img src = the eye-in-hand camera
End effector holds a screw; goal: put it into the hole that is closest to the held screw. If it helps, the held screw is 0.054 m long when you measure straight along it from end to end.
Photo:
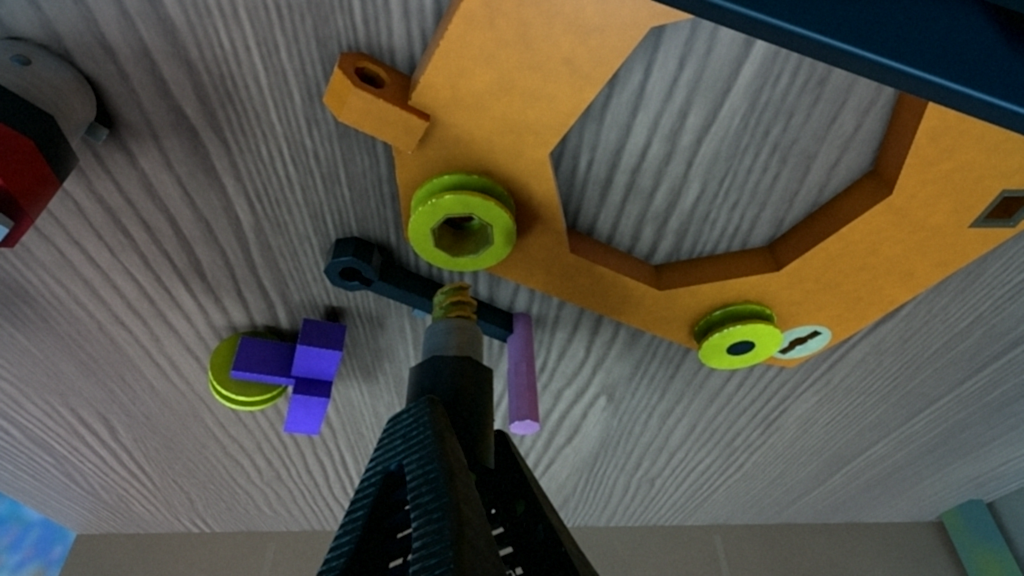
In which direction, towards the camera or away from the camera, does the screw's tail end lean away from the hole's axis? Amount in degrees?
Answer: towards, 0.5°
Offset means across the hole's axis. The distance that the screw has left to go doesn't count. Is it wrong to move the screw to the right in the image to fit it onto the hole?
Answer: No
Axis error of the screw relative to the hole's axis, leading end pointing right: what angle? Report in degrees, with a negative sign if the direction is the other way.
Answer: 0.3
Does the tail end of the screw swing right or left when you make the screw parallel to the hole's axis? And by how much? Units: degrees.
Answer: right, 0.3°
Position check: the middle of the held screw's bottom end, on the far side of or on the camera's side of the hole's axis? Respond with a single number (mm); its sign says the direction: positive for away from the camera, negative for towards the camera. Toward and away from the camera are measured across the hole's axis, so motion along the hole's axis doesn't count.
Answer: -2.9
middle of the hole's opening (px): (462, 237)
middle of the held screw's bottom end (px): (455, 291)
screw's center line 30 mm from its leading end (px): (451, 384)
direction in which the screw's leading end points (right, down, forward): [-0.03, -0.77, 0.64]
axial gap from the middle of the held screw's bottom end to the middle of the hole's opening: 24.4 mm
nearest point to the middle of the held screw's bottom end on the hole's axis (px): (460, 298)
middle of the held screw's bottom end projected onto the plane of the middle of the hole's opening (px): (457, 230)
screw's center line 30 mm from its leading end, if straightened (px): (451, 385)
